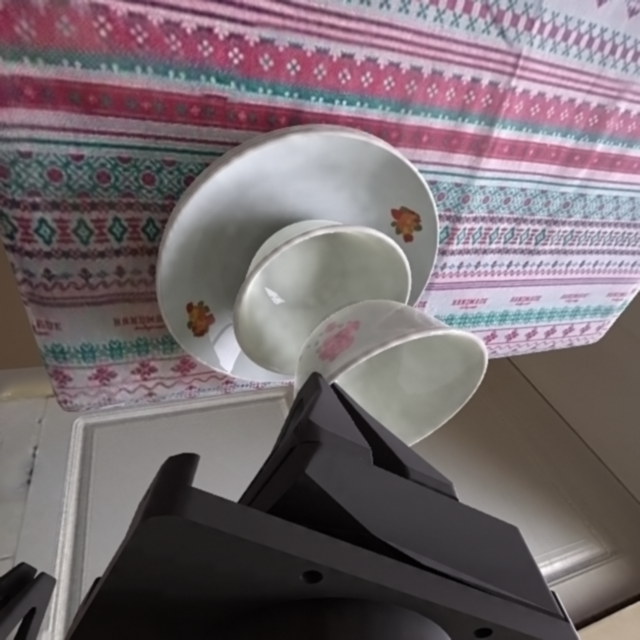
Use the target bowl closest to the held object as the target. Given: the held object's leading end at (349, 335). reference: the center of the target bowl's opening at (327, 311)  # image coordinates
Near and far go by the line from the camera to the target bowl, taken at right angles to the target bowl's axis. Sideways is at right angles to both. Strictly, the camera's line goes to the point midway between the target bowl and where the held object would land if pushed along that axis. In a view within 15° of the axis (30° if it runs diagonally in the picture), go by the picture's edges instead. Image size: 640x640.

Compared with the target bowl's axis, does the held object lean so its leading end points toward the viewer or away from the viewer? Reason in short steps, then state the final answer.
If it were straight, the held object would be seen about 49° from end-on
It's seen about 53° from end-on
Its rear end leans 53 - 49 = 4° away from the viewer, so its leading end points toward the viewer
Final answer: Toward

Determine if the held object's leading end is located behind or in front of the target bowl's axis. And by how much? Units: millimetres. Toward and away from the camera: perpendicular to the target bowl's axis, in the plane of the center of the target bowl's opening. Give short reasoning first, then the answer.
Leading end at (349, 335), target bowl at (327, 311)
Gap along the axis ≈ 11.0 mm
Pushed straight in, it lands at (342, 323)
Its miss has a component of 17.8 px away from the viewer
Scale that way ≈ 1.18 px/mm
Offset = 17.8 / 1.18 = 15.1 mm
Final answer: 15.1 mm behind

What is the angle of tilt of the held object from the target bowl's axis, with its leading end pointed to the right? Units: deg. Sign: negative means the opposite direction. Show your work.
Leading end at (349, 335)
50 mm back along its center line: (389, 403)
If it were straight, that would be at (386, 401)
The difference has a component of 2.0 px to the right
At about 2.0 px/mm, that's 2.0 / 2.0 = 1.0 mm
Its rear end leans asin(1.0 / 50) = 1° that way, so its leading end points to the left
Final answer: -1

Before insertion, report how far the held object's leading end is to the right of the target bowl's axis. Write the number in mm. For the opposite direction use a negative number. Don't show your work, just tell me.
+4.3
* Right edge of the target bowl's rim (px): (405, 268)
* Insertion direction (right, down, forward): [-0.32, -0.63, 0.71]
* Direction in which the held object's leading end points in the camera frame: [-0.36, -0.66, 0.66]
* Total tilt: 4°
